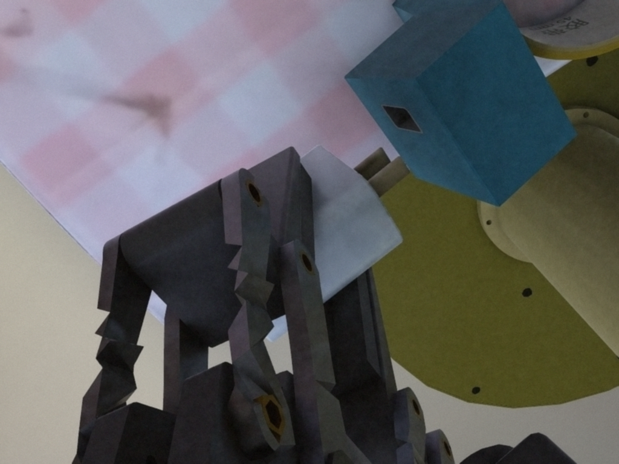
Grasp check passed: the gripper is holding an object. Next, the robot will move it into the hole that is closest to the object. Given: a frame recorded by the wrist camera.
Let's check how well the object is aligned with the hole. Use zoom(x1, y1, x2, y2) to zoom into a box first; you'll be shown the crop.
zoom(290, 70, 500, 280)
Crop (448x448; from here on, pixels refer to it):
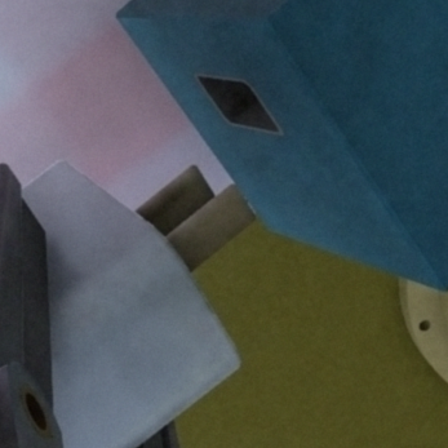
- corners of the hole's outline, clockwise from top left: [195, 75], [246, 82], [281, 133], [228, 122]
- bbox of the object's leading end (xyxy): [195, 159, 259, 220]

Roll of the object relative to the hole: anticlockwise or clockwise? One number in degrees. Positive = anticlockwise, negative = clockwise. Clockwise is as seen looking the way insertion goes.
-5
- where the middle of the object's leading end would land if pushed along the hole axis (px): [275, 145]
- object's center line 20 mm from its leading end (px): [118, 270]
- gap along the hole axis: 9.8 mm
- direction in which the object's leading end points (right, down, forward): [0.80, -0.60, 0.04]

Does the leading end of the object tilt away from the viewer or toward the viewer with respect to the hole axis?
toward

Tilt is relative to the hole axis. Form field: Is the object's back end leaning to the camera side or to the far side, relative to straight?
The back end leans 2° to the far side.

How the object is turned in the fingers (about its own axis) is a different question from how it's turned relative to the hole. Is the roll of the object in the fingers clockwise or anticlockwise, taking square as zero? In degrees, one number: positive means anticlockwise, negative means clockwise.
+3
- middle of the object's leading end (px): [226, 189]

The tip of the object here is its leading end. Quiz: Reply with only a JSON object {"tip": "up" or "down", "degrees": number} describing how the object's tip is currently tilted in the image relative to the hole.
{"tip": "down", "degrees": 5}

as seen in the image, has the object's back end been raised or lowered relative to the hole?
it's been raised.
